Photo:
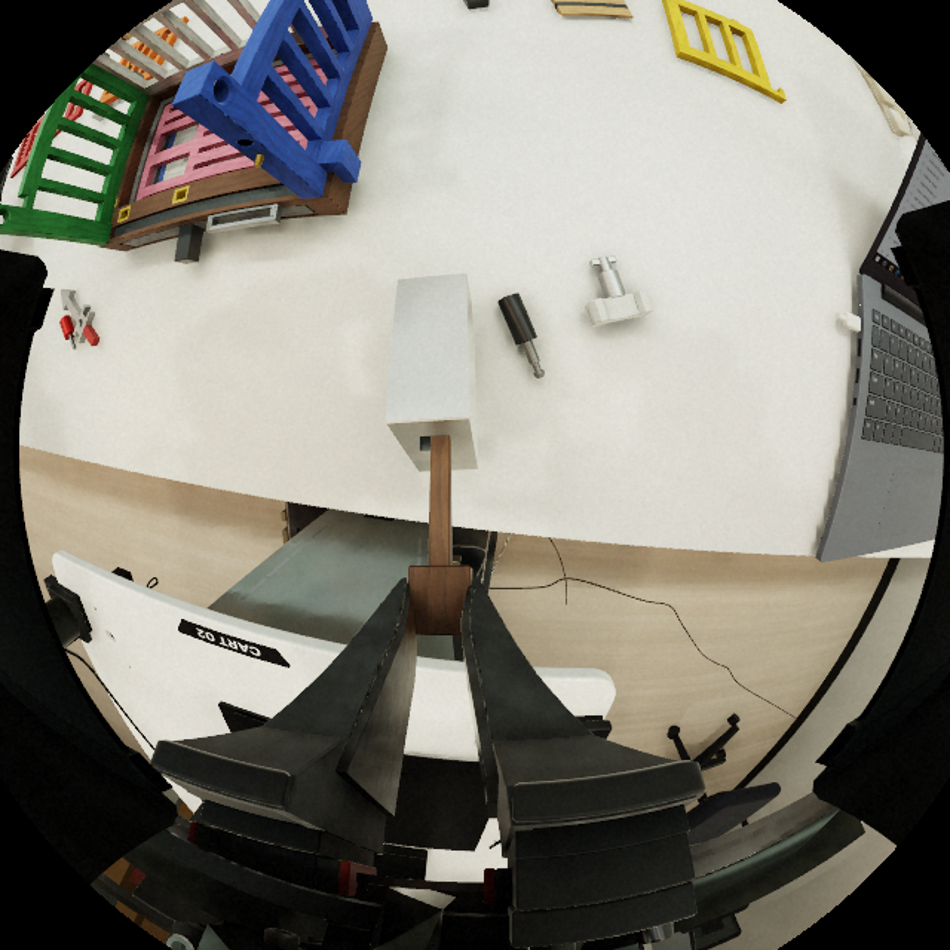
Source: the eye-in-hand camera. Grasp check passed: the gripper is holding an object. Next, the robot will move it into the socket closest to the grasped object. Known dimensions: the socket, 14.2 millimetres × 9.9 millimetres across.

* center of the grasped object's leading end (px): [441, 437]
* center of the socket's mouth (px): [430, 443]
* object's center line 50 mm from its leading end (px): [441, 599]
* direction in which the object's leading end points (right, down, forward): [-0.02, -0.96, 0.27]
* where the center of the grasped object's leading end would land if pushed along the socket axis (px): [441, 435]
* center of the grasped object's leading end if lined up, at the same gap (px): [430, 446]
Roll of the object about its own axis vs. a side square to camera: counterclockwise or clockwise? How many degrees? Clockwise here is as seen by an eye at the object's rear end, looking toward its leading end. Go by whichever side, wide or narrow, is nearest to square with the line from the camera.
counterclockwise, 6.4°
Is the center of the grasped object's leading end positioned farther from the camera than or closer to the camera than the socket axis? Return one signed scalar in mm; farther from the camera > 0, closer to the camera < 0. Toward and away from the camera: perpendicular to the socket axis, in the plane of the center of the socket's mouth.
-8.0
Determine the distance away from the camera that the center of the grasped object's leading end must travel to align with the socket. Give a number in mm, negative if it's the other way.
8.0
